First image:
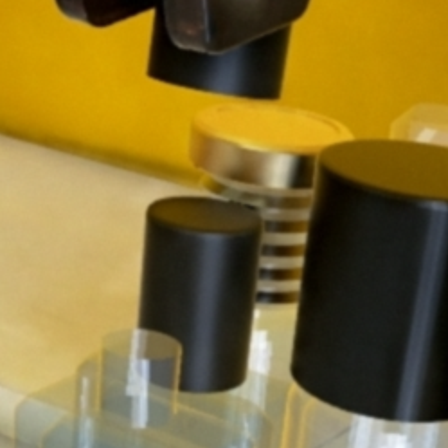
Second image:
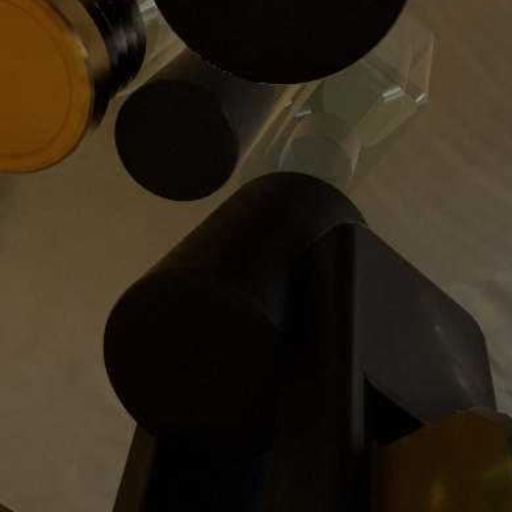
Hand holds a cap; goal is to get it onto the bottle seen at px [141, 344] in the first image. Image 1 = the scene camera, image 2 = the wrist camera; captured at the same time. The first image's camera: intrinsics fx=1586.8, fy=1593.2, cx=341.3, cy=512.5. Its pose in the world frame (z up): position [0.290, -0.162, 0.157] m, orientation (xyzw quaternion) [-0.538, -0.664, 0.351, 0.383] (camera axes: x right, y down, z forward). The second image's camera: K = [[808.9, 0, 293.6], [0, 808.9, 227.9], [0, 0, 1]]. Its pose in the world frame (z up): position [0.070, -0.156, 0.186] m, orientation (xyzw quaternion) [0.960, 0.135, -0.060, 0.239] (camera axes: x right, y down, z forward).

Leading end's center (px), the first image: [213, 86]
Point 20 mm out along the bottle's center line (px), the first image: [150, 219]
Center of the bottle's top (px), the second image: [314, 169]
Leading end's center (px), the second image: [294, 249]
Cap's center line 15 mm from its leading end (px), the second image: [248, 308]
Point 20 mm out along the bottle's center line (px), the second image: [293, 222]
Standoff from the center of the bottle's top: 42 mm
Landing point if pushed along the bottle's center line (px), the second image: [340, 130]
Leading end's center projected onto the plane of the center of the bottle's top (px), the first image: [188, 358]
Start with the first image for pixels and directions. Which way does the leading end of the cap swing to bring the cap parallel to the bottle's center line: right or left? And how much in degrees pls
3° right
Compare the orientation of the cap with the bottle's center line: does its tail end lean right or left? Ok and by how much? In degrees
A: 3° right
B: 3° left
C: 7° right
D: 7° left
A
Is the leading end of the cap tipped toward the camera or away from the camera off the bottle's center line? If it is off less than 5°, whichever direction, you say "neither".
Toward
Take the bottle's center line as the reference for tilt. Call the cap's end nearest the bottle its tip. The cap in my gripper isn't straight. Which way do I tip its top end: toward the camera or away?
Toward the camera.
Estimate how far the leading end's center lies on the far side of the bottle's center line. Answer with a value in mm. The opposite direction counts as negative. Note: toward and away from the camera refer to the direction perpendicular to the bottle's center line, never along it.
-4
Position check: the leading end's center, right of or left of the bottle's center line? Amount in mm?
7 mm right
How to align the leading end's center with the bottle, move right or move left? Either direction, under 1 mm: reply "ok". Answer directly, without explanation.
Left
